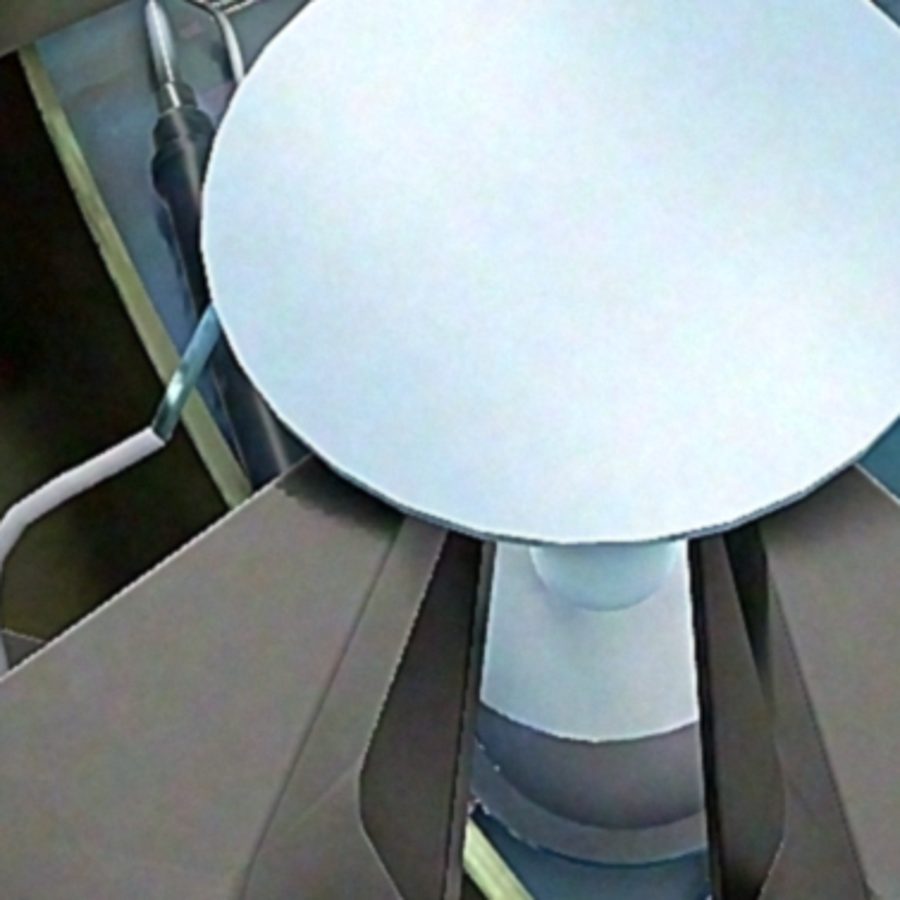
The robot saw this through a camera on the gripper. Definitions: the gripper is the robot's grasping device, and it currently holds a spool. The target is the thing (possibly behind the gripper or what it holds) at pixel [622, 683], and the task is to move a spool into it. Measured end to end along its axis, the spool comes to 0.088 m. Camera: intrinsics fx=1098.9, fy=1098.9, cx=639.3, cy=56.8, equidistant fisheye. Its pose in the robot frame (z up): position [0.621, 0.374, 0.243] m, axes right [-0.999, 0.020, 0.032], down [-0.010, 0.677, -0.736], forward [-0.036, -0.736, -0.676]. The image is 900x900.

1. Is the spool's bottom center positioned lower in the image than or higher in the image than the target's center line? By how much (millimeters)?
Lower, 1.5 mm

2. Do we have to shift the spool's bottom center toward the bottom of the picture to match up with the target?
No

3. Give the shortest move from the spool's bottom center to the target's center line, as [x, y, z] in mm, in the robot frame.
[-4.2, -1.5, 0.0]

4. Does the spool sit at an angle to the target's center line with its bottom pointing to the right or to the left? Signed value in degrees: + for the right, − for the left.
0

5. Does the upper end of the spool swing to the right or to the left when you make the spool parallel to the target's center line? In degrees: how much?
0 degrees

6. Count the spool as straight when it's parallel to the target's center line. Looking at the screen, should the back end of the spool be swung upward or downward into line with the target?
upward

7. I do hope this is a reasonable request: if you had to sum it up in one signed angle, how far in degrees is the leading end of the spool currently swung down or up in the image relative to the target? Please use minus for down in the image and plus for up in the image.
+5°

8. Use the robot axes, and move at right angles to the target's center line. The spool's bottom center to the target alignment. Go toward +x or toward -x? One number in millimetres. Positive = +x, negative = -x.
-4.2

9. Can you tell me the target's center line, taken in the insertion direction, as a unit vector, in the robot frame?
[0.00, 0.00, -1.00]

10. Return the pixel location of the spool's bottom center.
(603, 546)

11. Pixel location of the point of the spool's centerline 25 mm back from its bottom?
(602, 484)

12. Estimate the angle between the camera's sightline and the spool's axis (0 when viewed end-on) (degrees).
17 degrees

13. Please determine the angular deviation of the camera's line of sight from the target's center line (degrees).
15 degrees

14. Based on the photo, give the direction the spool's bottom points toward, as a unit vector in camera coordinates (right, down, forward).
[-0.02, 0.68, 0.73]

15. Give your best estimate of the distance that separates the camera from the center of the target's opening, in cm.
23.5 cm

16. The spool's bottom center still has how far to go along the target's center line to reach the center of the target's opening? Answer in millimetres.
Unclear from nearly end-on: probably 65 to 89 mm. A look from the side would help.

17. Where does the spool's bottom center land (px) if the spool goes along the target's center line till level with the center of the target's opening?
(602, 690)
